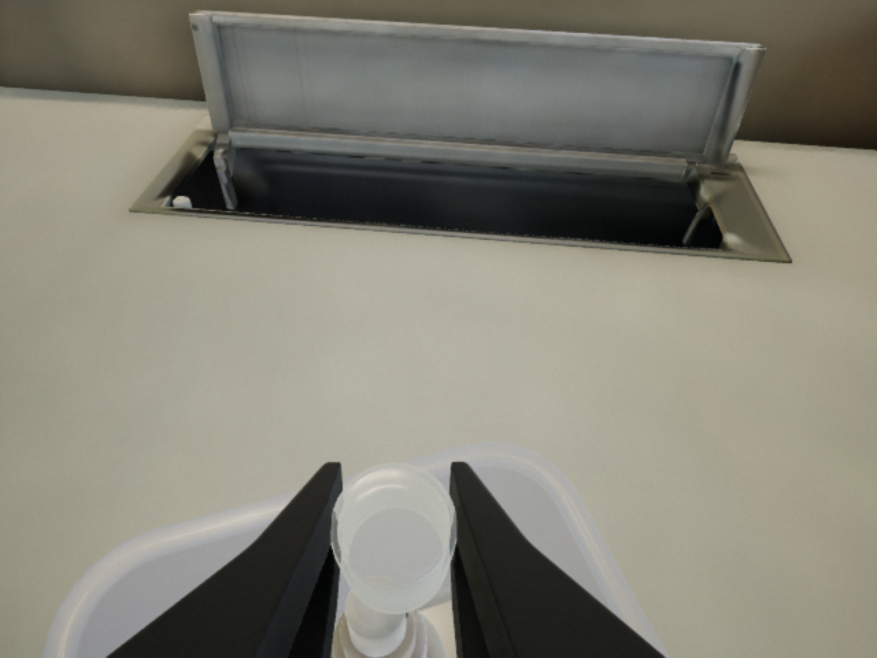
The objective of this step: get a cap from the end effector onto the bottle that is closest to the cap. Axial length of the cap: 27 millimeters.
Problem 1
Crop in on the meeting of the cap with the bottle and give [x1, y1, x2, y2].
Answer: [300, 368, 590, 658]
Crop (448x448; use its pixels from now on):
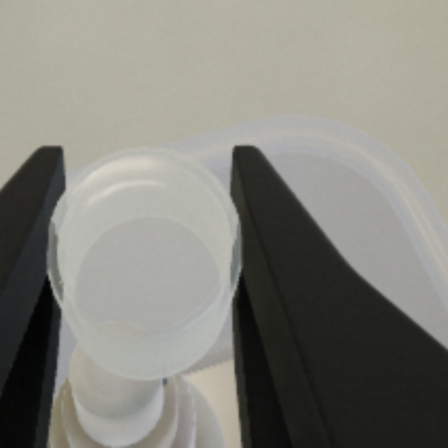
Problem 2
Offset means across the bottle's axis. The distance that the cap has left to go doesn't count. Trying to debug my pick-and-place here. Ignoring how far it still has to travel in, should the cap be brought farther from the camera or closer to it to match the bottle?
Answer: Closer
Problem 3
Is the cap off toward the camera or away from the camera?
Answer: away from the camera
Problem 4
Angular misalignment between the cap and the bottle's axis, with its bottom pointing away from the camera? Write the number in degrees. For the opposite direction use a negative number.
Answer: 13
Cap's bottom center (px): (148, 290)
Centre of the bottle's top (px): (115, 365)
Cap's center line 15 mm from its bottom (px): (146, 264)
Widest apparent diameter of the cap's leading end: 173 px
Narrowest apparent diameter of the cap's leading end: 163 px
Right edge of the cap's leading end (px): (229, 279)
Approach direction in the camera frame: [-0.03, 0.71, 0.70]
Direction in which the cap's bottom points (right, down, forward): [-0.05, 0.53, 0.85]
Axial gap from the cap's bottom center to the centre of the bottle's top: 18.8 mm
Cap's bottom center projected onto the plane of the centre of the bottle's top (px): (151, 347)
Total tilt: 13°
